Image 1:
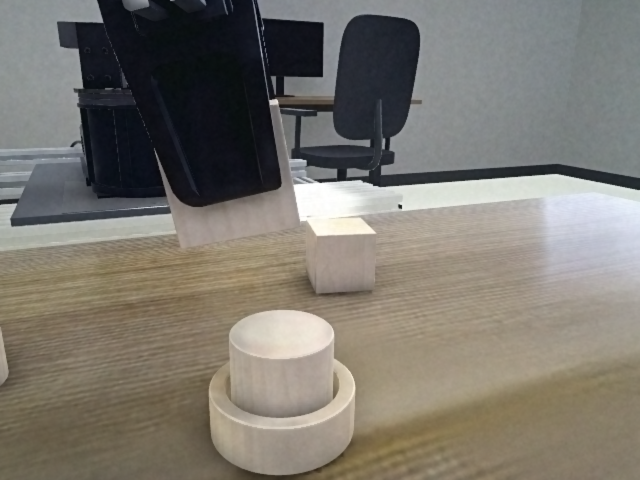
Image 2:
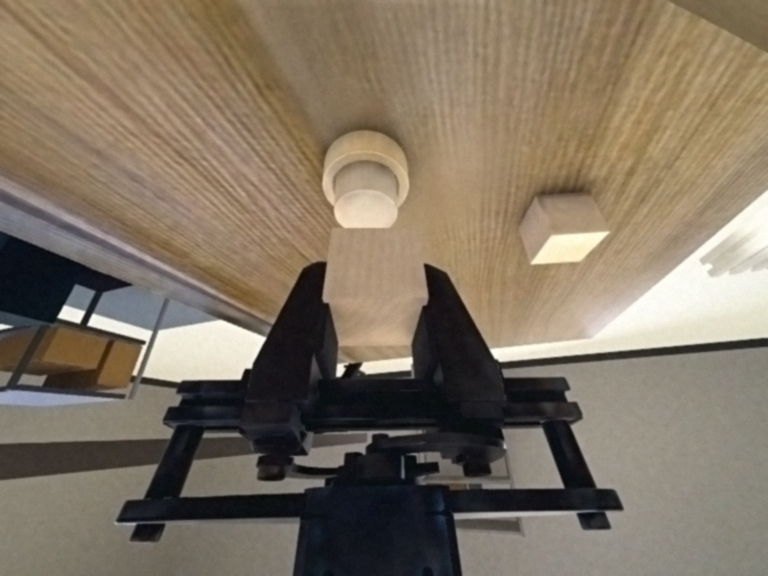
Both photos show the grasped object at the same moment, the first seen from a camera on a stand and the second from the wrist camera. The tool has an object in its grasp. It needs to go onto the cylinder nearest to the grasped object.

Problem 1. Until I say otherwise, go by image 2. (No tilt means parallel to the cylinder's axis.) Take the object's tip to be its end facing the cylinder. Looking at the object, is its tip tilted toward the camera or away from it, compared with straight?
away
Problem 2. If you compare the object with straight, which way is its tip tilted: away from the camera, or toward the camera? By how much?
Away from the camera, 10 degrees
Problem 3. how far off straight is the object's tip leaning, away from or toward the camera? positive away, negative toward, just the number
+10°
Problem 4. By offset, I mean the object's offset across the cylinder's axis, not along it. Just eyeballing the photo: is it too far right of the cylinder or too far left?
It's too far right.
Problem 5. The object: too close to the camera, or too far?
Too close
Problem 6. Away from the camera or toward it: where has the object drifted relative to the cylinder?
Toward it
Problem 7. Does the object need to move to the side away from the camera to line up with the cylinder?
Yes
